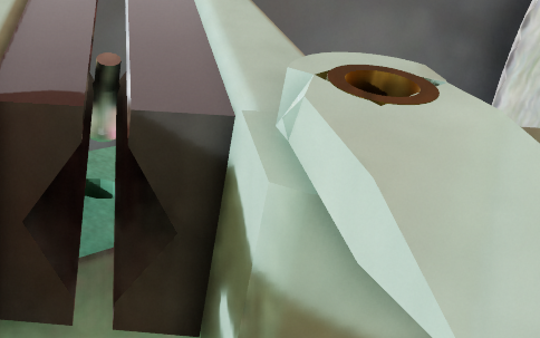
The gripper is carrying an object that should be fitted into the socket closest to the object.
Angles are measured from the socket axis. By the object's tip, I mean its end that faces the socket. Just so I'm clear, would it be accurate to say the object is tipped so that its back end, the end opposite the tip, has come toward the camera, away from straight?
Yes
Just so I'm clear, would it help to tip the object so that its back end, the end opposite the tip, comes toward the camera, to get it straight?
No
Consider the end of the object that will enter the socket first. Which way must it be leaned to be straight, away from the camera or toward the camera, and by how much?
Toward the camera, 21°
